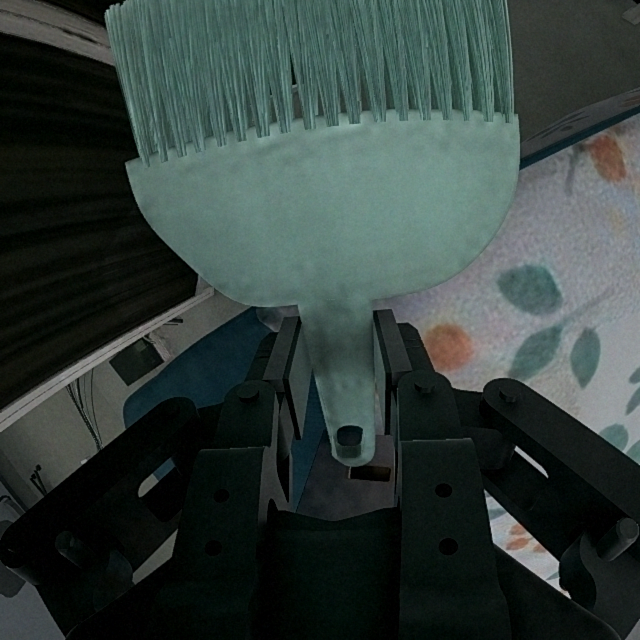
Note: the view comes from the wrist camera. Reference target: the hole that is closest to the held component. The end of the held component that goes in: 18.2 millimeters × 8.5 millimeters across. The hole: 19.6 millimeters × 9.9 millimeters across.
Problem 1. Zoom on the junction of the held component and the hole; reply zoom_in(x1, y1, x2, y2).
zoom_in(260, 340, 470, 550)
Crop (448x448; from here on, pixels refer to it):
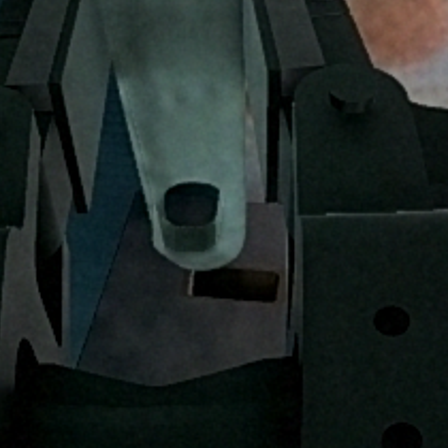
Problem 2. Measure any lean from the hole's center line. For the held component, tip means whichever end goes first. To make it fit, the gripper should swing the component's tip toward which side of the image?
Left
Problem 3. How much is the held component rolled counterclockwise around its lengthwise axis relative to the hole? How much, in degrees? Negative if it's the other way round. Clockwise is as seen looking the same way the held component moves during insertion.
7
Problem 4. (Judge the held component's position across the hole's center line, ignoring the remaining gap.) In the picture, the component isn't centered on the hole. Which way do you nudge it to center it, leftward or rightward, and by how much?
Rightward, 7 mm
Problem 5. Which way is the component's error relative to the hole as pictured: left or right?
Left
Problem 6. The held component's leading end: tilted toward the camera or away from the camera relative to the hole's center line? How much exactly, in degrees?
away, 9°
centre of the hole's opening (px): x=234, y=283
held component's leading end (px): x=203, y=258
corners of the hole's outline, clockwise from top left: x=193, y=264, x=280, y=271, x=278, y=303, x=187, y=295
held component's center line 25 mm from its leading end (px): x=195, y=177
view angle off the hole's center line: 44°
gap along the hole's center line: 8 mm
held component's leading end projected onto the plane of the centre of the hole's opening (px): x=202, y=284
